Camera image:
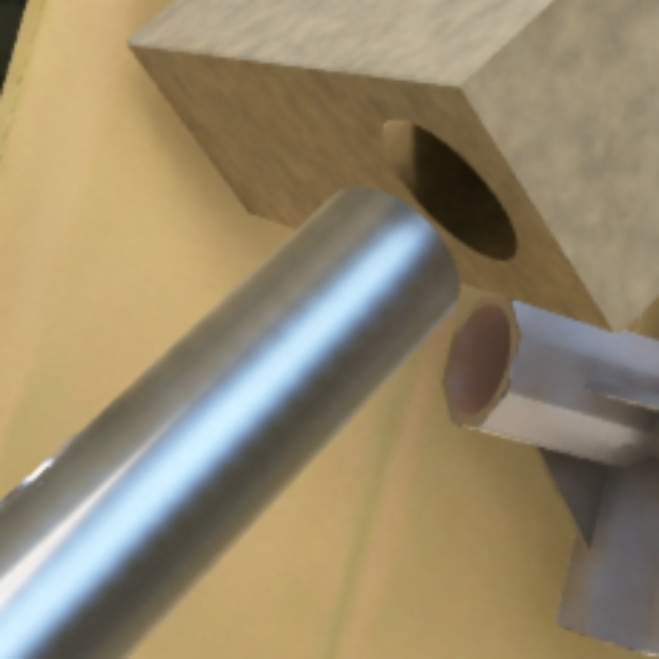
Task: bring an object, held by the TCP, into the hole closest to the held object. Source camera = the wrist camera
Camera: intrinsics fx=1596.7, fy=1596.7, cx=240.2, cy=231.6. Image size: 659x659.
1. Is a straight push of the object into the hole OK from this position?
No. Tilt the object's rear end 19 deg to the far side, pivoting on its leading end. Move the object 2.7 mm to the far side. Then slide it straight in.
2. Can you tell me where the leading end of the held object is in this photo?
[391, 254]
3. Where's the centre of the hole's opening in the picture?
[448, 190]
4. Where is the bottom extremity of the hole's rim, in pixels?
[511, 258]
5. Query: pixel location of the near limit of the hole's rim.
[472, 167]
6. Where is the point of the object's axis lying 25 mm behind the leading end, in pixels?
[273, 372]
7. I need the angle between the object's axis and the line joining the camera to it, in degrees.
54
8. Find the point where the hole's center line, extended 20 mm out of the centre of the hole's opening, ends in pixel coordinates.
[342, 289]
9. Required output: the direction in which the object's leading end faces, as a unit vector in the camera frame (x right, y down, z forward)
[0.63, -0.57, 0.53]
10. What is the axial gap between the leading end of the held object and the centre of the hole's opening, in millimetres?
12.7
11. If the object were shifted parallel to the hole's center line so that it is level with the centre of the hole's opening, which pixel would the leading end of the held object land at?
[458, 191]
